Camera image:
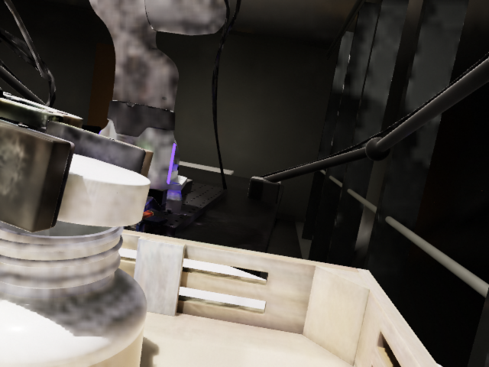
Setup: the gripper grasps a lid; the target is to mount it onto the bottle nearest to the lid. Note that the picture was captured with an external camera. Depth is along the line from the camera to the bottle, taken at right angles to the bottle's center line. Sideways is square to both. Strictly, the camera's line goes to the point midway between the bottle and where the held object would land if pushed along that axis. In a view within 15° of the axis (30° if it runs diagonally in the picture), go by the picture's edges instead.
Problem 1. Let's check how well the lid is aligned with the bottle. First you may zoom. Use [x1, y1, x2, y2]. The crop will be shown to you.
[0, 110, 210, 320]
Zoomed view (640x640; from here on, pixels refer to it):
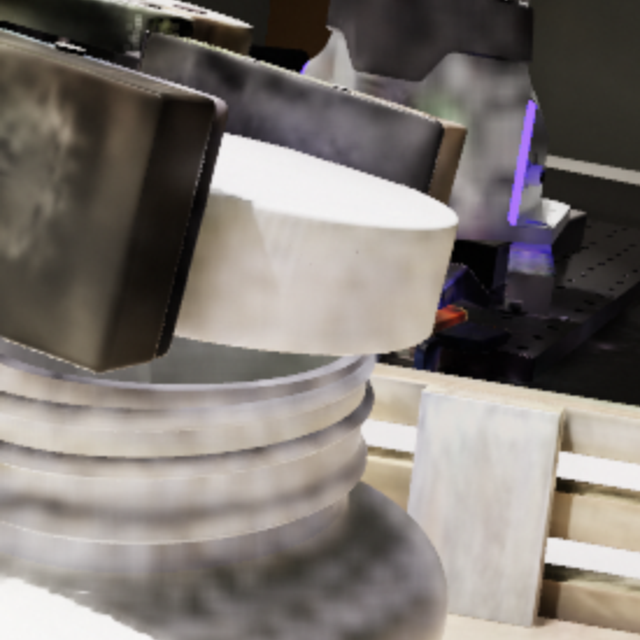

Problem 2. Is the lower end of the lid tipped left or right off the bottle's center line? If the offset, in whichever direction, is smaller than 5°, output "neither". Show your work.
Lower end at [219, 283]
10 mm back along its center line: [245, 182]
If it were straight, that would be at [228, 179]
The difference has a component of 17.2 px right
At about 11.71 px/mm, that's 17.2 / 11.71 = 1.5 mm
Its tail end leans asin(1.5 / 10) = 9° that way, so its lower end points left
So: Left

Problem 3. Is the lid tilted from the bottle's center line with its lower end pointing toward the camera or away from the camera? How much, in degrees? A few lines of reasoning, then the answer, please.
Lower end at [219, 283]
10 mm back along its center line: [245, 182]
If it were straight, that would be at [228, 179]
The difference has a component of 0.0 px away from the camera
At about 1.73 px/mm, that's 0.0 / 1.73 = 0.0 mm
Its tail end leans asin(0.0 / 10) = 0° that way
So: 0°

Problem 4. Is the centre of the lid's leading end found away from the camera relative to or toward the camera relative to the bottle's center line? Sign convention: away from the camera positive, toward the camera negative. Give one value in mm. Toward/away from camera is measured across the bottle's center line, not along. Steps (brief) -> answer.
Lower end at [219, 283], bottle at [183, 333]
Gap along the axis ≈ 5.6 mm
Pushed straight on, it lands at [214, 341]
Its miss has a component of 6.9 px toward the camera
Scale that way ≈ 2.97 px/mm
Offset = 6.9 / 2.97 = 2.3 mm
So: -2.3

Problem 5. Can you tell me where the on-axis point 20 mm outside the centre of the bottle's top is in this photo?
[201, 126]

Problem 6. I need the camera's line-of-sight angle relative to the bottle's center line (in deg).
74

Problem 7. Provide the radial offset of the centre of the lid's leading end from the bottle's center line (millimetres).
3.6
